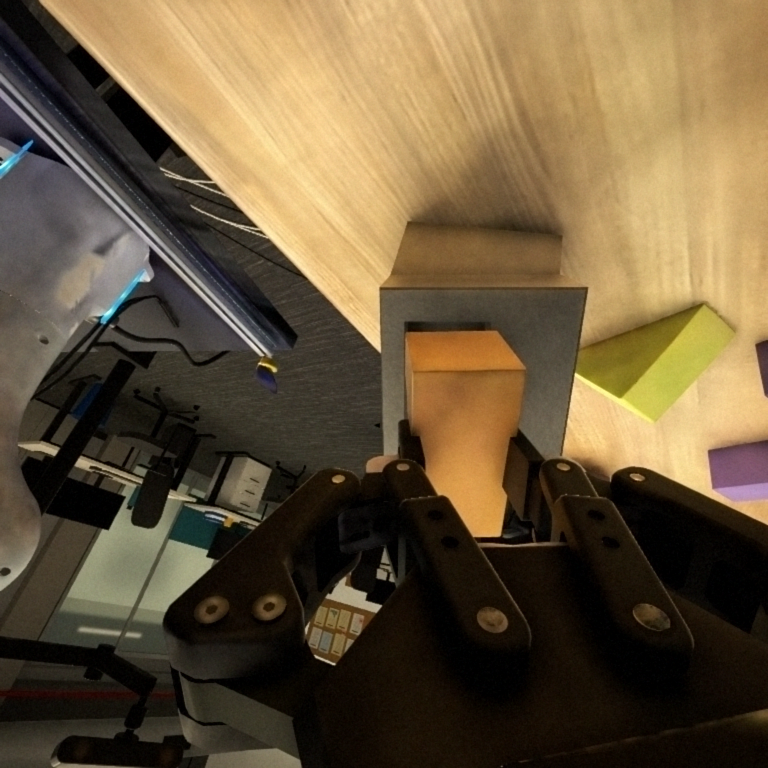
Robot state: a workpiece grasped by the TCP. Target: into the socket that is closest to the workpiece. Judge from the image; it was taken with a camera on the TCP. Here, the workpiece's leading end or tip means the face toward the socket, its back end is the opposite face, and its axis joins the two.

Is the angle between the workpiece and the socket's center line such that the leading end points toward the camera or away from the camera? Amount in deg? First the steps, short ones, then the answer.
If it were straight, the workpiece would be seen about 25° from end-on
It's seen about 32° from end-on
Its back end leans 32 - 25 = 7° away from the camera, so its leading end points toward the camera
So: Toward, 7 degrees

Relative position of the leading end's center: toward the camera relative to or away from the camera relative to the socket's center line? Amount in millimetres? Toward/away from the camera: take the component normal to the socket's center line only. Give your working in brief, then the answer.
Leading end at [445, 410], socket at [444, 399]
Gap along the axis ≈ 17.6 mm
Pushed straight in, it lands at [445, 395]
Its miss has a component of 4.6 px toward the camera
Scale that way ≈ 1.89 px/mm
Offset = 4.6 / 1.89 = 2.4 mm
So: Toward, 2.4 mm

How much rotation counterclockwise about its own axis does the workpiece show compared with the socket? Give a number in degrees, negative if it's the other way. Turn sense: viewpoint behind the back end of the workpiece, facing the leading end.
-1

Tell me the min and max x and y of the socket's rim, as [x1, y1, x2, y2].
[403, 321, 491, 469]

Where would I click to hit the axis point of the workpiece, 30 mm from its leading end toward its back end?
[457, 450]

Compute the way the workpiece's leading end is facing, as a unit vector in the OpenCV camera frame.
[-0.02, -0.45, 0.89]

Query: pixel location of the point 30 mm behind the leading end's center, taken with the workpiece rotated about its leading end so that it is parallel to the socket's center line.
[446, 443]
